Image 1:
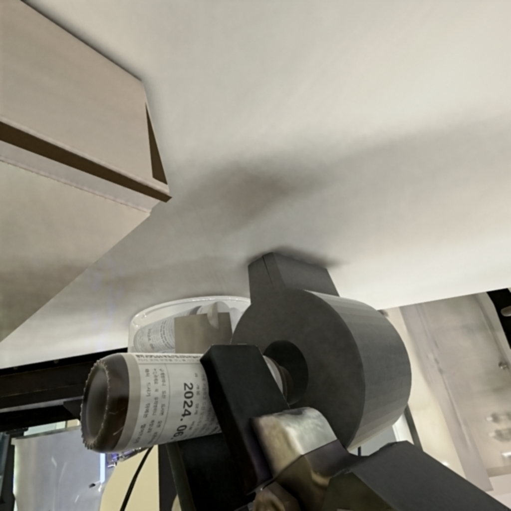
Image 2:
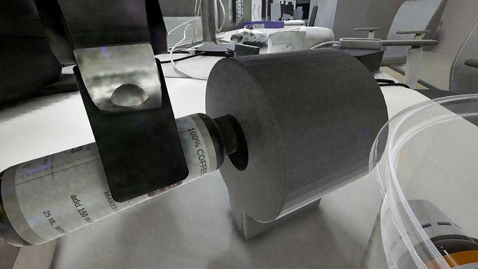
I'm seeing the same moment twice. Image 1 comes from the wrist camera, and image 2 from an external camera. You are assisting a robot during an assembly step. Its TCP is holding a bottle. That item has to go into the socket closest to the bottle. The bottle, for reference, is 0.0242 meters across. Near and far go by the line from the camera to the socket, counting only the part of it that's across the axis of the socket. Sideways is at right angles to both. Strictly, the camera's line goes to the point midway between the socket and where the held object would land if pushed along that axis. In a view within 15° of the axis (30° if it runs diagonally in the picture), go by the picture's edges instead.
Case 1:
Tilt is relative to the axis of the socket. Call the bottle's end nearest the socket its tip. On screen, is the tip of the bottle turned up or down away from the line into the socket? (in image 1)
down
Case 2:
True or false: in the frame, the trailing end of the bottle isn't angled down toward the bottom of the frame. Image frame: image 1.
True
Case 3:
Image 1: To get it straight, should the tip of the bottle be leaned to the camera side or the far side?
Lean it 3° to the far side.
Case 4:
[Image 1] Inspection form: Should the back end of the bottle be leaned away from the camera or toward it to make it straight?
The back end should be leaned 3° toward the camera.
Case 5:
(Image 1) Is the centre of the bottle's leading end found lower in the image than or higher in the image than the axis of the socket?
Lower
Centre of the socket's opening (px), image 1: (282, 371)
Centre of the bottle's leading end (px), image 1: (278, 386)
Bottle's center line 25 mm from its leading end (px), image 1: (230, 390)
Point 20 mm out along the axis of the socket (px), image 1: (249, 375)
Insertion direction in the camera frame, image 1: [0.68, 0.19, 0.71]
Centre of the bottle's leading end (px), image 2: (227, 134)
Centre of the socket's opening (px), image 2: (233, 142)
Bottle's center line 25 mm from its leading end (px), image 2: (168, 155)
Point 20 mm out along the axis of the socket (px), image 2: (189, 155)
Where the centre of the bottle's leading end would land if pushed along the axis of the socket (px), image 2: (234, 132)
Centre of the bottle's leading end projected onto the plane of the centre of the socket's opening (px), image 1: (283, 385)
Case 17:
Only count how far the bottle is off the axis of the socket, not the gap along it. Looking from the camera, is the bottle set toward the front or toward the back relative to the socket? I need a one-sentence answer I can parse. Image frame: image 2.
It is set toward the front.
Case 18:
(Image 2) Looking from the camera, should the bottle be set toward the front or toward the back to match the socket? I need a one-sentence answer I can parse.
It should be set toward the back.
